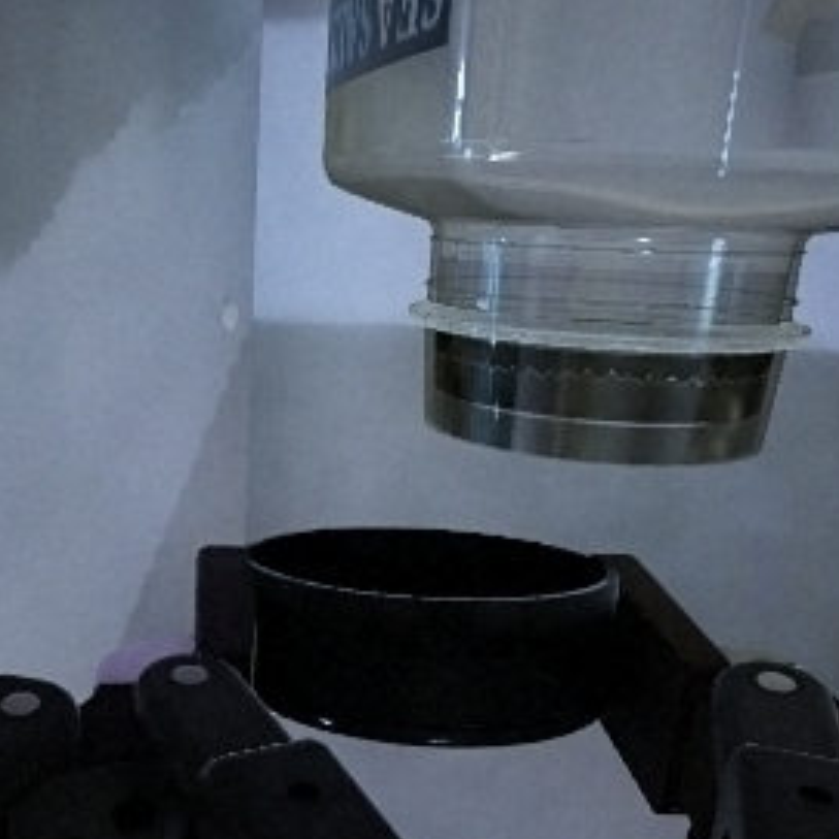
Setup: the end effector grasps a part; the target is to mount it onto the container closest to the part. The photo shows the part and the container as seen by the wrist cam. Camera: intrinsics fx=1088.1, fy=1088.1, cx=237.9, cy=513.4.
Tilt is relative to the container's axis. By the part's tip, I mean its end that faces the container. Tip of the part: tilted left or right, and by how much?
Left by 2°
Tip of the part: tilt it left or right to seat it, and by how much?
Right by 2°
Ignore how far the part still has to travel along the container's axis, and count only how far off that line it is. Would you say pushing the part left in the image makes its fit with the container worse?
Yes
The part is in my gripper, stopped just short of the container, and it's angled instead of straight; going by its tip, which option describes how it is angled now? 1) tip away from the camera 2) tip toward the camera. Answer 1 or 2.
1
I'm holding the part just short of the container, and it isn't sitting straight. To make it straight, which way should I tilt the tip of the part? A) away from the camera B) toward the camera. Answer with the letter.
B
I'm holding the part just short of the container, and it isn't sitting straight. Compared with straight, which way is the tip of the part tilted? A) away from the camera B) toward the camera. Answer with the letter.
A
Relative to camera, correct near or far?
Far
